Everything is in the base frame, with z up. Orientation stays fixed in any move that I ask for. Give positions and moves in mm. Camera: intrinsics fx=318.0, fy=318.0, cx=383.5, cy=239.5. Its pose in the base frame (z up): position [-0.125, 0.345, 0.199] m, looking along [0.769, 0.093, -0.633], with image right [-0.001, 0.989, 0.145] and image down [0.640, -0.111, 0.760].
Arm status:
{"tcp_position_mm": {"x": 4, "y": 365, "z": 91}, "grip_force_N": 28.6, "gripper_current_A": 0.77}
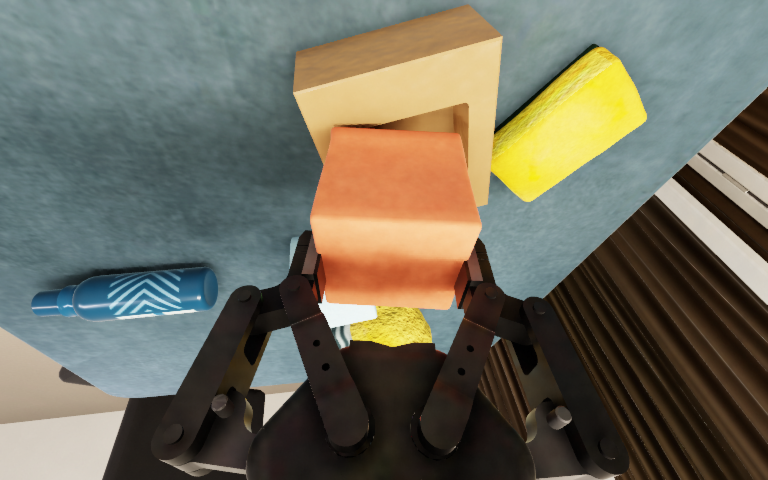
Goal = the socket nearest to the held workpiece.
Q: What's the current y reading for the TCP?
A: 365

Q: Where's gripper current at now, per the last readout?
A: 0.77 A
